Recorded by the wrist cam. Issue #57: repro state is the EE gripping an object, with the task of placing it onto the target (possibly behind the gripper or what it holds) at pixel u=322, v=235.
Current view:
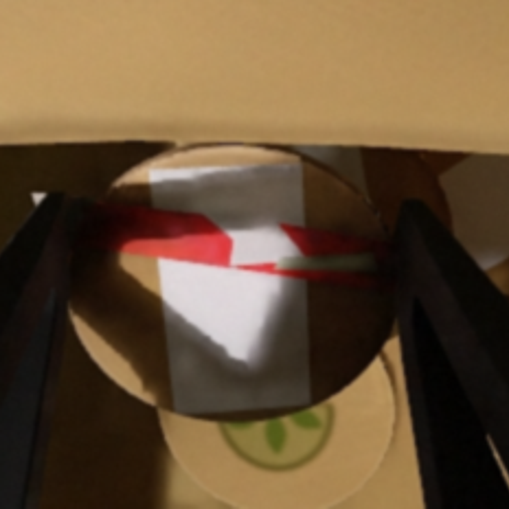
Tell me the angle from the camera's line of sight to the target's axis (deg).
21°

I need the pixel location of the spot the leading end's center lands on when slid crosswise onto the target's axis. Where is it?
(330, 326)

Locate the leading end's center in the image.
(232, 287)

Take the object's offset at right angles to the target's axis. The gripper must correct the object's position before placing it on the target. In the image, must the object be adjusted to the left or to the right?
To the right

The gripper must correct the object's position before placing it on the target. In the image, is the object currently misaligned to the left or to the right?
To the left

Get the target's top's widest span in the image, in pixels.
259 px

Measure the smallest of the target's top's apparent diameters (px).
243 px

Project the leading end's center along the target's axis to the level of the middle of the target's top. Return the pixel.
(247, 206)

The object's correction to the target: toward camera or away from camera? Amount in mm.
Away from camera, 5 mm.

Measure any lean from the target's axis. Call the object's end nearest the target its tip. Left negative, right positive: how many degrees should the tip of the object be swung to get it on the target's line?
6°

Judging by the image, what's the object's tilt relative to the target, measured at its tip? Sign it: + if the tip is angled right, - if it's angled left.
-6°

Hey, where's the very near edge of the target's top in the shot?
(329, 110)

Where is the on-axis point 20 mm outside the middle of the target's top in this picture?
(326, 273)

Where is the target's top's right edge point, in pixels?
(454, 245)

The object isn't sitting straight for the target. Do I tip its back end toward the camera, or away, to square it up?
Toward

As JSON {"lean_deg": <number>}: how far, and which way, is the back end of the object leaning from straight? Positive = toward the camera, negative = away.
{"lean_deg": -13}

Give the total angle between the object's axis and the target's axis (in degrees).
14°
